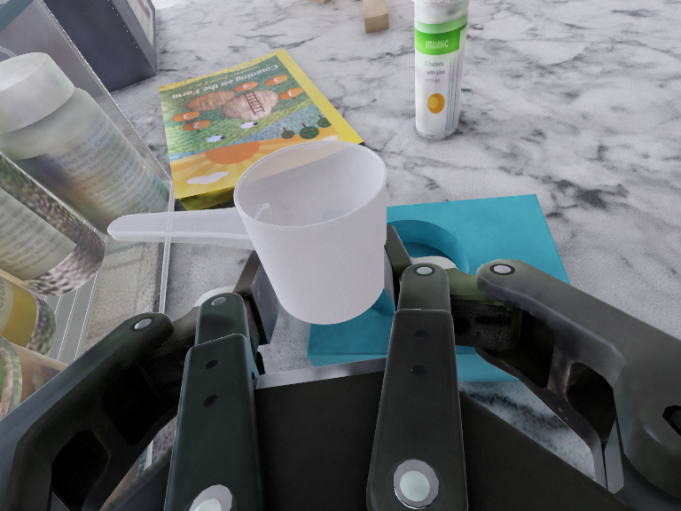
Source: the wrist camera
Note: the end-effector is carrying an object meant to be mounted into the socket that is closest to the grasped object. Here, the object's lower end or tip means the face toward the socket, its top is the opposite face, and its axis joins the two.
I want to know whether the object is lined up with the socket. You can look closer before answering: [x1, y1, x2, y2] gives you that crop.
[130, 50, 510, 430]
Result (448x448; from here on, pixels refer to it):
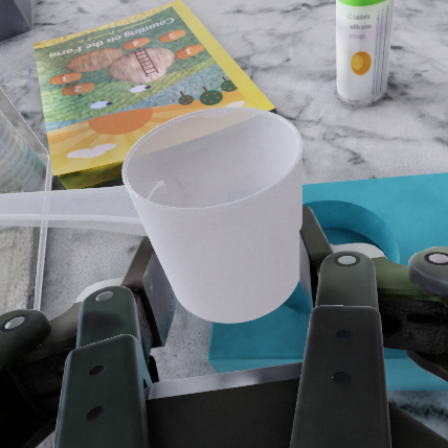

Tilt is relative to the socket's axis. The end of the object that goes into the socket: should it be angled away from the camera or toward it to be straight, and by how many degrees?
Away from the camera, 8°

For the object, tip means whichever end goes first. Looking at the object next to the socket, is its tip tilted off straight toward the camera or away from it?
Its tip is tilted off toward the camera.

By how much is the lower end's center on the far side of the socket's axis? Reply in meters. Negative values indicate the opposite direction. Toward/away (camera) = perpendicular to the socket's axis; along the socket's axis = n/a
-0.004

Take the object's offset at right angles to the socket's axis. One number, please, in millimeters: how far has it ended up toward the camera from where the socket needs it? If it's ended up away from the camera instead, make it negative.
+4 mm

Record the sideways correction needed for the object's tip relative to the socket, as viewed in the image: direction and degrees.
Right, 5°

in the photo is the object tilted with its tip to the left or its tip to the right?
left

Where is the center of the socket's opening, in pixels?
(325, 252)

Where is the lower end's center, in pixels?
(236, 269)

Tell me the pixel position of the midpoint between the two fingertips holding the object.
(233, 241)

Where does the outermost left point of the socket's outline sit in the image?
(257, 267)

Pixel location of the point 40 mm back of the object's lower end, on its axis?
(216, 175)

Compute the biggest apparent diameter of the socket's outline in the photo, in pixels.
142 px

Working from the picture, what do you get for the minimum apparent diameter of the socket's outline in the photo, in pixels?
116 px

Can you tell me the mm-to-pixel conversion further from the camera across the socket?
2.4

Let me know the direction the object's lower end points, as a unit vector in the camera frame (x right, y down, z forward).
[0.12, 0.69, 0.71]

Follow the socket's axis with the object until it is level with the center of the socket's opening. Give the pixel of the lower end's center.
(240, 279)

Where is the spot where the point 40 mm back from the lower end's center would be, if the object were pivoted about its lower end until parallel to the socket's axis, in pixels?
(205, 190)
